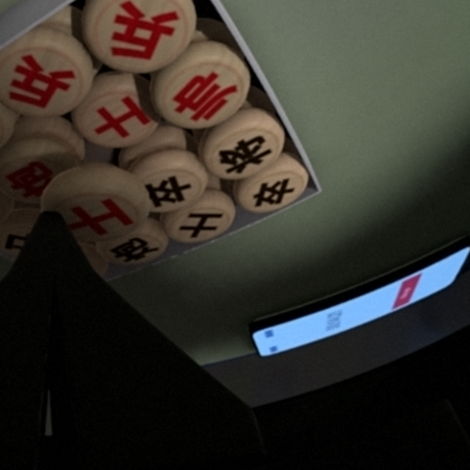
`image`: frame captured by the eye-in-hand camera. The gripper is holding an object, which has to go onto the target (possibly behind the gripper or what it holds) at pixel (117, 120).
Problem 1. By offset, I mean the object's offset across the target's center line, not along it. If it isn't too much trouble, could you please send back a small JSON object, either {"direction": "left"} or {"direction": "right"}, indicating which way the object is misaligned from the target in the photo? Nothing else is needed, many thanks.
{"direction": "left"}

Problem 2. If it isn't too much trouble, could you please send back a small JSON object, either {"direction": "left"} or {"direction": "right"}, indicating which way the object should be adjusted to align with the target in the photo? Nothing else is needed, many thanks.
{"direction": "right"}

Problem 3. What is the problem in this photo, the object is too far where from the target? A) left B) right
A

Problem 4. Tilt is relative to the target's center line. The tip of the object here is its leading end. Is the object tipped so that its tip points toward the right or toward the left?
Its tip points toward the right.

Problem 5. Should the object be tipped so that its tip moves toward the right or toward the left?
Its tip should move toward the left.

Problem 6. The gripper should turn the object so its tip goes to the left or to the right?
So the tip goes to the left.

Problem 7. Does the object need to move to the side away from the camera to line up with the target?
No
